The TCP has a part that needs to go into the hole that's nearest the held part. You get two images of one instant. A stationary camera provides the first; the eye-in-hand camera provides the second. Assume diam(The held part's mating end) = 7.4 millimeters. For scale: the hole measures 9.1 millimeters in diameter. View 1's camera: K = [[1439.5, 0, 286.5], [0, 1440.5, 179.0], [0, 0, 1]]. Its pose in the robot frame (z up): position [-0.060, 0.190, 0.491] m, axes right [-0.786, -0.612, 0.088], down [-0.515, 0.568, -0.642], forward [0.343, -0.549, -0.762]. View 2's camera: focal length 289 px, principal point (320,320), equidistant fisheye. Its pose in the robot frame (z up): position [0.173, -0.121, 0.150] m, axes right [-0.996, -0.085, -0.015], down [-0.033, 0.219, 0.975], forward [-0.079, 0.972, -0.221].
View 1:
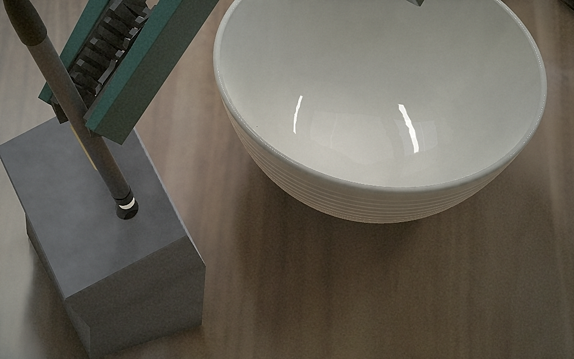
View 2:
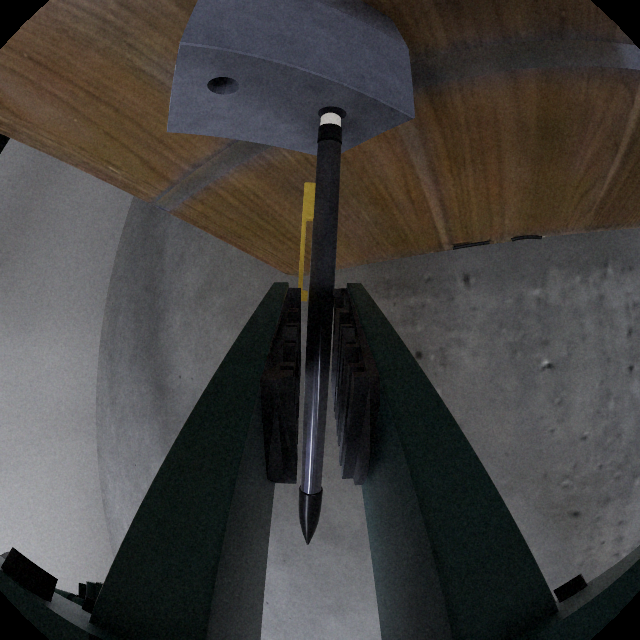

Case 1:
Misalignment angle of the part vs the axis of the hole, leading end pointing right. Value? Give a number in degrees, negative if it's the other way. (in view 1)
-1

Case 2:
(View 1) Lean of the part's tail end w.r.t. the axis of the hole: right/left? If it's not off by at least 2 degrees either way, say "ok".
ok

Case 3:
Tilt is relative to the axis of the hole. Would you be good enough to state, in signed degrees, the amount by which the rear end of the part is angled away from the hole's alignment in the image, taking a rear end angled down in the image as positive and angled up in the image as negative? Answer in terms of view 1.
-2°

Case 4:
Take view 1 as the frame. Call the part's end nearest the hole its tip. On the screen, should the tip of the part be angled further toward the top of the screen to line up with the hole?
Yes

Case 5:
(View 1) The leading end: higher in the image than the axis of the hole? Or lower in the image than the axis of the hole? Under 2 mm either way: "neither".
neither
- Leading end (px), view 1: (126,202)
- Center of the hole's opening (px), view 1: (126,208)
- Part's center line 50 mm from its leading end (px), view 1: (93,142)
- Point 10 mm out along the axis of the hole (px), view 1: (119,198)
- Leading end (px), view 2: (331,116)
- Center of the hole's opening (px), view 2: (332,113)
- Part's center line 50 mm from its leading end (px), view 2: (322,272)
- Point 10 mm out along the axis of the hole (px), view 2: (331,139)
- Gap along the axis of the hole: 2 mm
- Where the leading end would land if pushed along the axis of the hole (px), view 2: (331,111)
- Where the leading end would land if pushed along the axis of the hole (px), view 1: (128,204)

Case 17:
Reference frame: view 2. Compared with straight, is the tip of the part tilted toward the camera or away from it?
The tip is tilted 3° away from the camera.

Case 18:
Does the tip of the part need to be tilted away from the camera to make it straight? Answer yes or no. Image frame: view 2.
no

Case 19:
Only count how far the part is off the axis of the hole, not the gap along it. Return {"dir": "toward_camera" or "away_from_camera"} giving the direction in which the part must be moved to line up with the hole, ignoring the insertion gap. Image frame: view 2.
{"dir": "away_from_camera"}
